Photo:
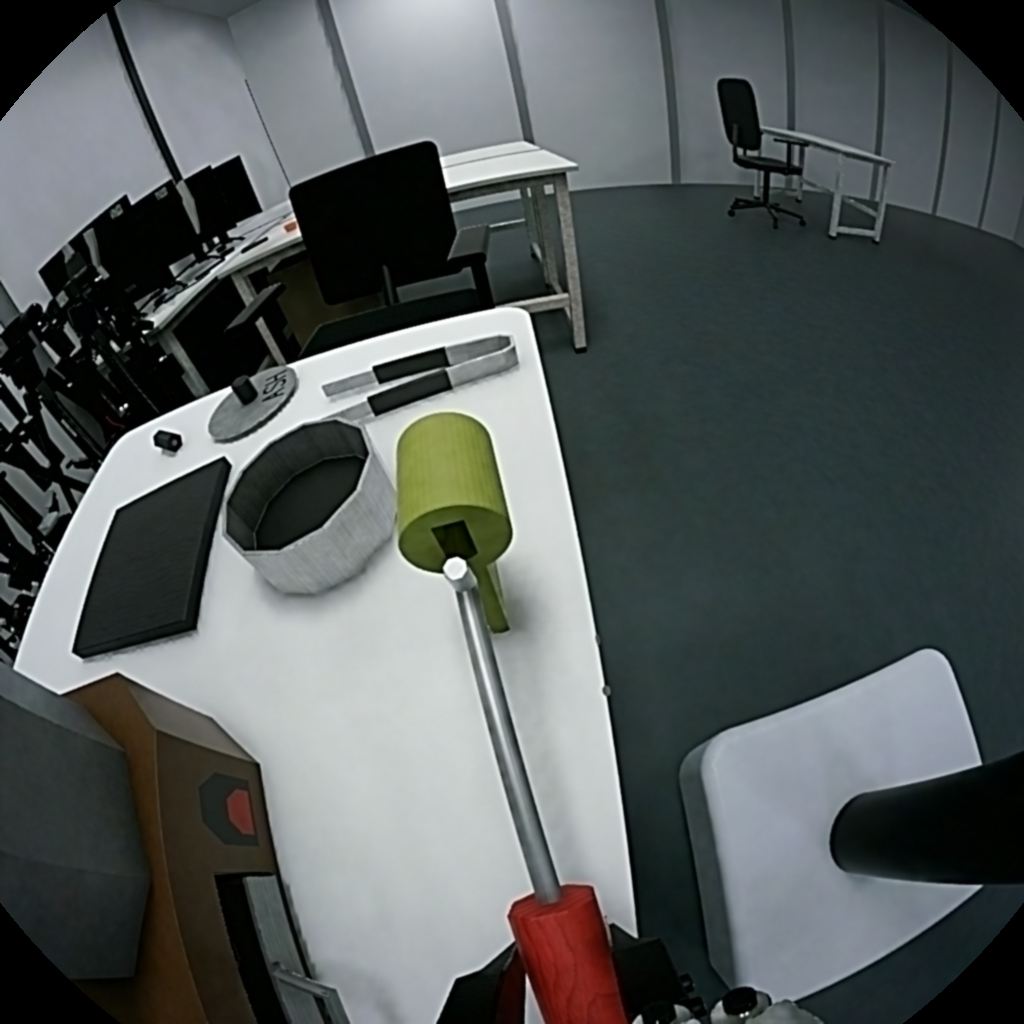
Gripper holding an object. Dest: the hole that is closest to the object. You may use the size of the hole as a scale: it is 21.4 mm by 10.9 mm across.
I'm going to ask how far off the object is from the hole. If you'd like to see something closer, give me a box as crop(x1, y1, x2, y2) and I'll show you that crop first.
crop(340, 500, 660, 820)
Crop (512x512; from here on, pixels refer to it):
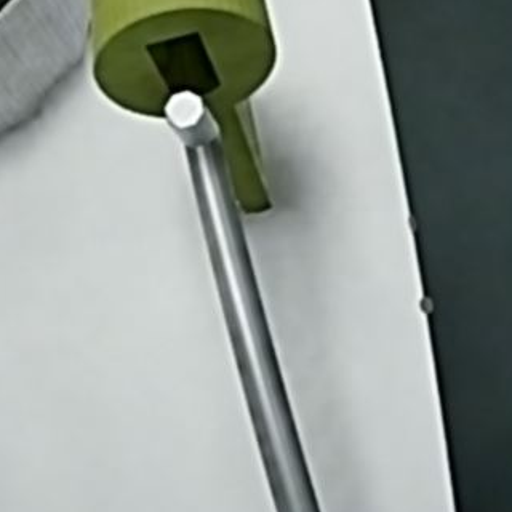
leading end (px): (191, 109)
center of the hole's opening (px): (185, 68)
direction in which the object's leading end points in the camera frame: [-0.25, -0.83, 0.50]
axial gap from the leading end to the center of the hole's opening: 12.0 mm
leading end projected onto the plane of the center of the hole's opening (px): (184, 60)
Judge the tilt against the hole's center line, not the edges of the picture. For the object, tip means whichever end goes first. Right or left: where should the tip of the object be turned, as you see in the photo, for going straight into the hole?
right
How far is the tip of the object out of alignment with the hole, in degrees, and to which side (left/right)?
4 degrees, left
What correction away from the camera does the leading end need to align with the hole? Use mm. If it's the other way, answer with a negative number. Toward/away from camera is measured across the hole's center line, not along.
2.9
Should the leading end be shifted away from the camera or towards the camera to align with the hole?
away
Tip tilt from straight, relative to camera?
9° toward the camera.
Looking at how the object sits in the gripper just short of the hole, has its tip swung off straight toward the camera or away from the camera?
Its tip has swung 9° toward the camera.
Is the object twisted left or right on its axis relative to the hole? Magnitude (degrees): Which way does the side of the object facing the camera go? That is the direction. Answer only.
right, 1 degree
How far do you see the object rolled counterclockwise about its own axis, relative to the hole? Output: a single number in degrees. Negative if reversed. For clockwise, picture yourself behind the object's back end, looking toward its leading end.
-1
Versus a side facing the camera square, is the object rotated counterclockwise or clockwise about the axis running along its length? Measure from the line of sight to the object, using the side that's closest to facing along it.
counterclockwise
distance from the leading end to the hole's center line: 2.9 mm
